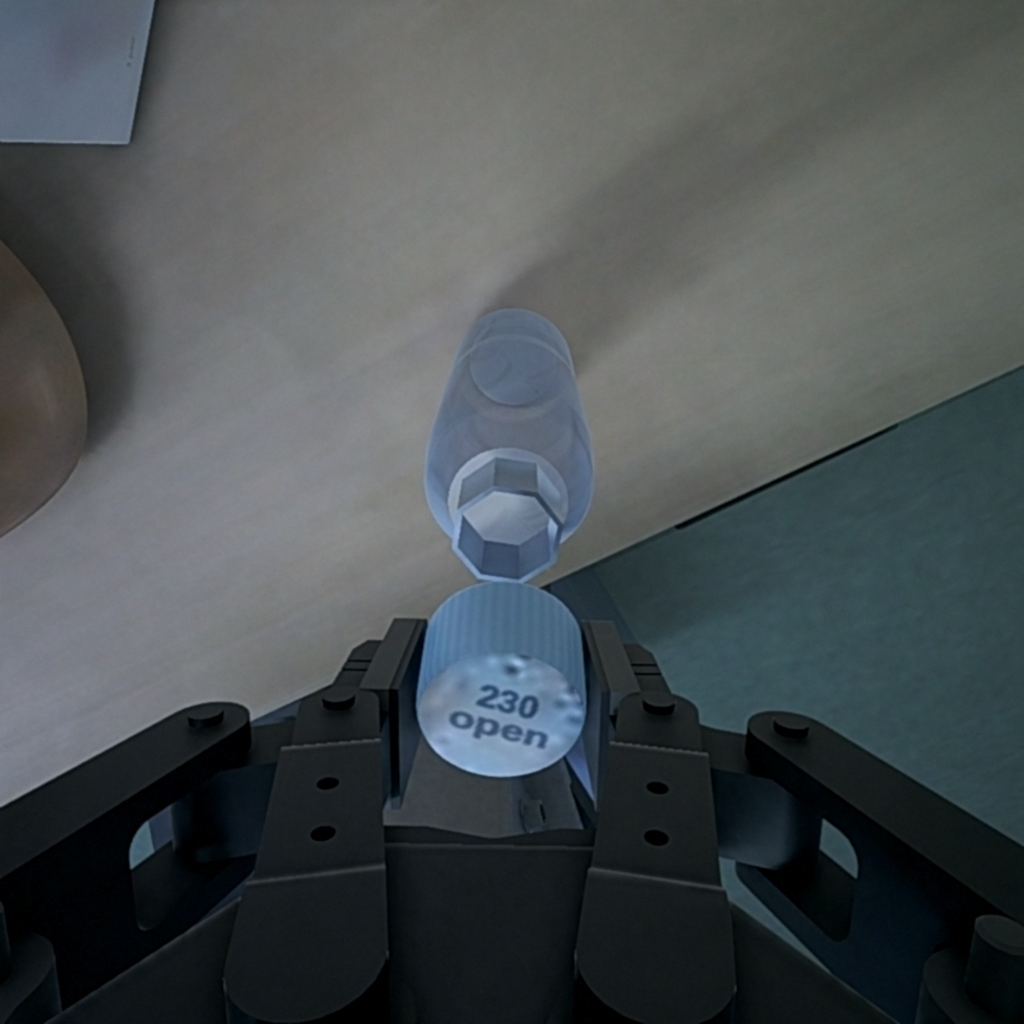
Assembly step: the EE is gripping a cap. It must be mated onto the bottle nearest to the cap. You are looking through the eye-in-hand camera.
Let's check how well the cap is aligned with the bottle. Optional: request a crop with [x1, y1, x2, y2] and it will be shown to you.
[280, 390, 640, 750]
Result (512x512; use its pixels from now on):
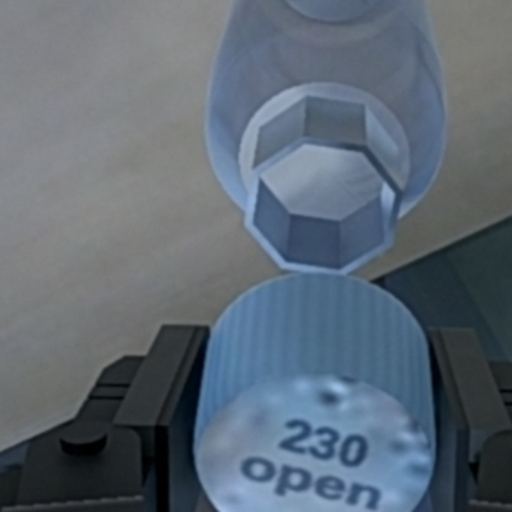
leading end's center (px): x=318, y=362
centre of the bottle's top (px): x=323, y=209
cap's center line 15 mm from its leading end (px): x=315, y=429
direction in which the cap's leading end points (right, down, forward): [0.01, -0.46, 0.89]
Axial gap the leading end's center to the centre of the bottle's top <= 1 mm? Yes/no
no
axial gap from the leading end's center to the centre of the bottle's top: 31.3 mm
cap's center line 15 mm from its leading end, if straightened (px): x=315, y=427
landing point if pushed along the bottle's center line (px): x=321, y=256
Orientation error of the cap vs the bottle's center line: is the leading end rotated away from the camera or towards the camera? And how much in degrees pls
1° towards
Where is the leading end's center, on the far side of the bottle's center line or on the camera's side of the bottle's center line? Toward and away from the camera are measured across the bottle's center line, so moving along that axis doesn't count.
far side
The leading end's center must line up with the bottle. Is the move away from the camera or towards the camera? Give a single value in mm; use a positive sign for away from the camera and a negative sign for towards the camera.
-9.6
